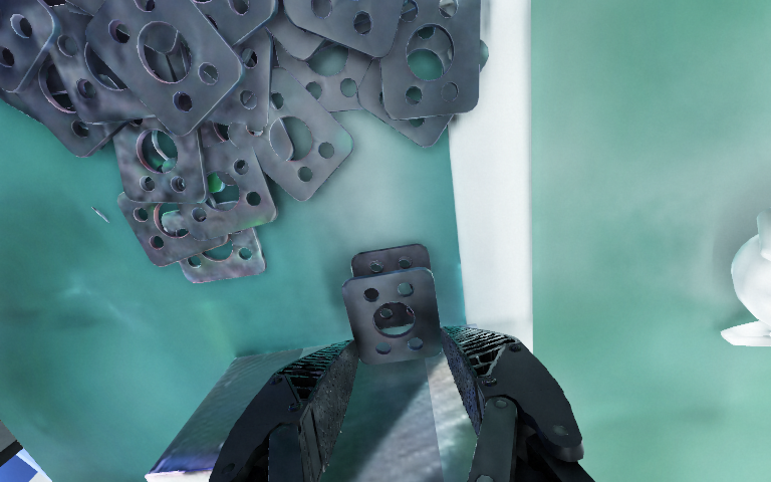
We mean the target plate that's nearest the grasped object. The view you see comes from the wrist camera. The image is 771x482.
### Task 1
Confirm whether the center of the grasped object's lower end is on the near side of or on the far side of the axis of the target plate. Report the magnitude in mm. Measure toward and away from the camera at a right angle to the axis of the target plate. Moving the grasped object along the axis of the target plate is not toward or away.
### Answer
far side, 3 mm
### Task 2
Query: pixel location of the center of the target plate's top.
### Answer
(395, 289)
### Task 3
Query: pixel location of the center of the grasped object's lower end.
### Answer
(394, 317)
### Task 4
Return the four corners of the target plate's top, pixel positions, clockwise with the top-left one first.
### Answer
(348, 255), (427, 242), (438, 321), (366, 330)
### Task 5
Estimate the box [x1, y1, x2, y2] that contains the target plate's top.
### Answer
[348, 242, 438, 330]
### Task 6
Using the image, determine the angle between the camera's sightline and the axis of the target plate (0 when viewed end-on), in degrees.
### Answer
29°
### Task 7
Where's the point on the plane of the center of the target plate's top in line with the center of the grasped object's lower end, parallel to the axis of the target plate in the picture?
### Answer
(393, 293)
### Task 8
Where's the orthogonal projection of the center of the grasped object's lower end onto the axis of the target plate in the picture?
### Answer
(395, 313)
